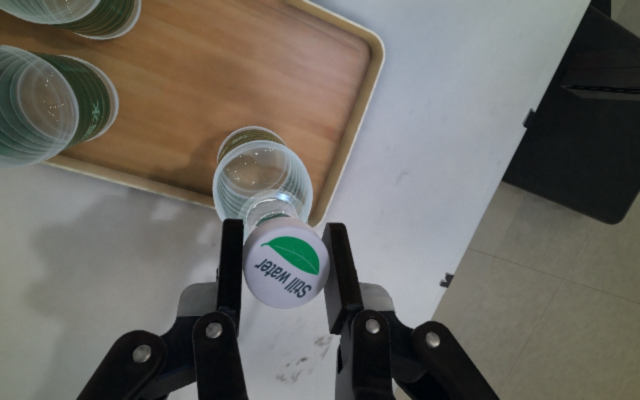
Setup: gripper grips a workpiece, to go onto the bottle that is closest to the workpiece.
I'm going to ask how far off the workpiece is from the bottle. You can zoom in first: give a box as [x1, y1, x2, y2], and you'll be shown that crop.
[210, 170, 380, 340]
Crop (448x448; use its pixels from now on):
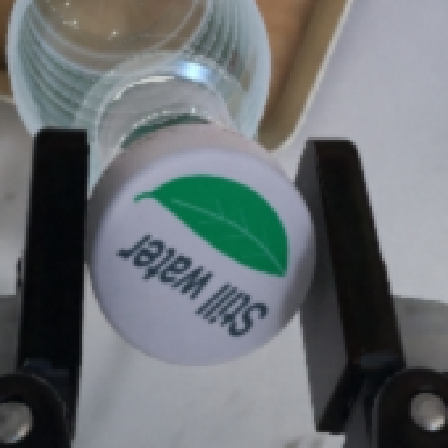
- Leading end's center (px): (192, 228)
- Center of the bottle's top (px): (176, 173)
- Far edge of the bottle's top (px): (195, 237)
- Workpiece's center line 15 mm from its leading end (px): (206, 259)
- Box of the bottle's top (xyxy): [101, 104, 248, 241]
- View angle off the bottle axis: 23.6°
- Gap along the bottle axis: 22 mm
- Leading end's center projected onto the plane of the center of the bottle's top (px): (175, 173)
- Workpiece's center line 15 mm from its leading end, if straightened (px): (207, 275)
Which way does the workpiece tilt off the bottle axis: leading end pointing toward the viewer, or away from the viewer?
Away
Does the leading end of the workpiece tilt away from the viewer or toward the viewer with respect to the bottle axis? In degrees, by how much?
Away, 9.3°
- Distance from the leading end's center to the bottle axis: 0 mm
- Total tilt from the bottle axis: 9.6°
